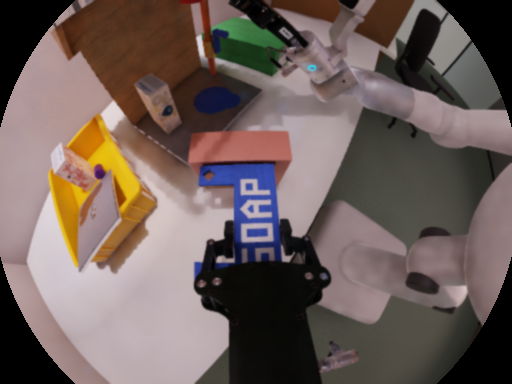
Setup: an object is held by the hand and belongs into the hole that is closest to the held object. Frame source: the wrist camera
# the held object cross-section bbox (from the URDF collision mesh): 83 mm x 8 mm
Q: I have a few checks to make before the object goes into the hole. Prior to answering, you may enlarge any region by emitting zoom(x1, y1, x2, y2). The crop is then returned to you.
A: zoom(160, 140, 310, 290)
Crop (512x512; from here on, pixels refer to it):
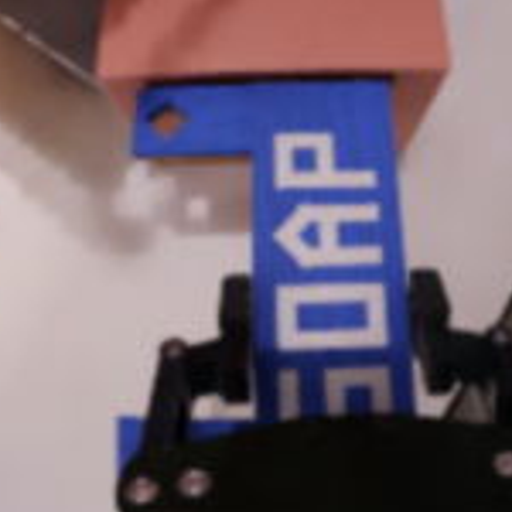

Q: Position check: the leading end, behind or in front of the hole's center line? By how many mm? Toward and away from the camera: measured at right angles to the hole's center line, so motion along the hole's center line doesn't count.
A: Unclear from this view: somewhere between 4.0 mm in front and 8.0 mm behind. I'd look again from closer, or from another side.

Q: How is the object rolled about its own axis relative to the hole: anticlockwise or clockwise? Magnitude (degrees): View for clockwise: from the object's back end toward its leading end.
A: Anticlockwise, 1°

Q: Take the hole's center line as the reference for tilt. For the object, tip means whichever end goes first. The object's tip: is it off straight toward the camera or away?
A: Away, by 7°.

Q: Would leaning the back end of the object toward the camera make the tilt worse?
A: Yes
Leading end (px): (262, 88)
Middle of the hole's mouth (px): (270, 81)
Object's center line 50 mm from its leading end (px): (261, 233)
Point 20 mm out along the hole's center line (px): (271, 137)
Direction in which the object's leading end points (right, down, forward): [-0.04, -0.92, 0.39]
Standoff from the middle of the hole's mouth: 3.0 mm
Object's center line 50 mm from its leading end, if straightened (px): (264, 238)
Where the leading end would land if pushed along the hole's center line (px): (261, 80)
